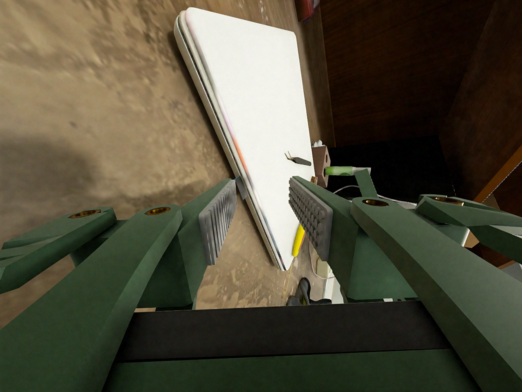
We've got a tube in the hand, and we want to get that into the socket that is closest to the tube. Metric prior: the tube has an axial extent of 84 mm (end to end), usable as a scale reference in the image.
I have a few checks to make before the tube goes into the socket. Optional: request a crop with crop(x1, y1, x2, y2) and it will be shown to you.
crop(300, 120, 400, 220)
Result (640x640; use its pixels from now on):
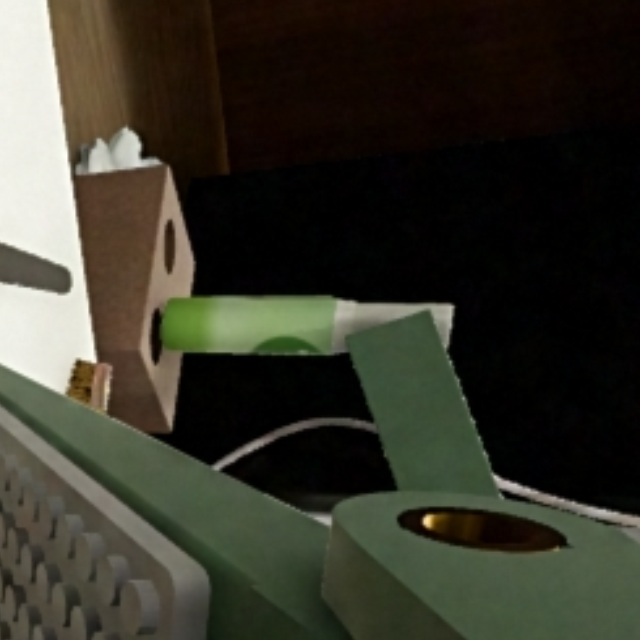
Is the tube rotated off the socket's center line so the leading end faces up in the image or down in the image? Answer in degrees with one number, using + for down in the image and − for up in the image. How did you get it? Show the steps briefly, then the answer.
Leading end at (166, 324)
50 mm back along its center line: (326, 327)
If it were straight, that would be at (326, 317)
The difference has a component of 10.0 px down in the image
At about 3.06 px/mm, that's 10.0 / 3.06 = 3.3 mm
Its tail end leans asin(3.3 / 50) = 4° that way, so its leading end points up in the image
Answer: -4
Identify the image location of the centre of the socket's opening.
(156, 336)
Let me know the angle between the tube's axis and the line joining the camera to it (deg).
78°
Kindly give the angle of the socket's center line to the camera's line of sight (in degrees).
78°
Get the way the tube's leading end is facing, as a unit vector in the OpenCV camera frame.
[-0.82, -0.11, 0.55]
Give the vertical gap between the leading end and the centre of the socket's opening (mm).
3.4 mm
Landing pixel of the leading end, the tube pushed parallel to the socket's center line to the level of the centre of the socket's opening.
(156, 324)
